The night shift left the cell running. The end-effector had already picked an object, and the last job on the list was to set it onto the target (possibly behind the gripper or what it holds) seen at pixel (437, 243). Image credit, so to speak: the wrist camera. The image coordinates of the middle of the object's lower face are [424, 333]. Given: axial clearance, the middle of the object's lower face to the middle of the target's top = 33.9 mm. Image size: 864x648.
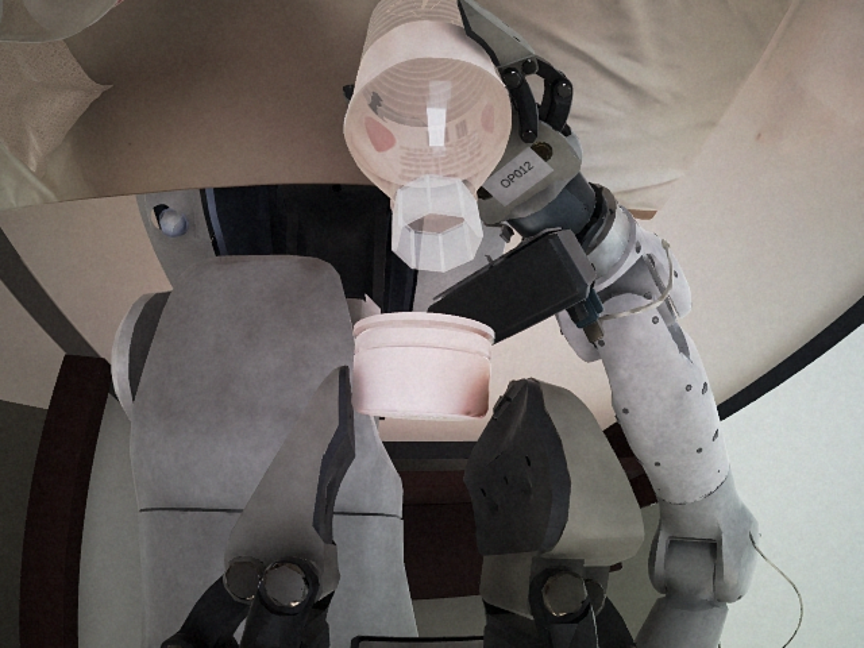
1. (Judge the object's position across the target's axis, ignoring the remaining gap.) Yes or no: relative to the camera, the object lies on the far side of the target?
No
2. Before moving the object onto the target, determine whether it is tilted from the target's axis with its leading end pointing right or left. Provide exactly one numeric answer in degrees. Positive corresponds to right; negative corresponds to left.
6
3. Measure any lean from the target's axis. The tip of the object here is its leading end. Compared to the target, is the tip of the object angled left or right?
Right.
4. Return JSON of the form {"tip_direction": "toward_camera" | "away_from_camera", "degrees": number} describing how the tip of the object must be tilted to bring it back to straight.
{"tip_direction": "away_from_camera", "degrees": 16}
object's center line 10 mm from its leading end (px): [422, 375]
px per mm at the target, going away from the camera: 2.3
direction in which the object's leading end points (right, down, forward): [0.05, -0.96, 0.28]
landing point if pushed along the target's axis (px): [419, 232]
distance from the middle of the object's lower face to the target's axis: 7.1 mm
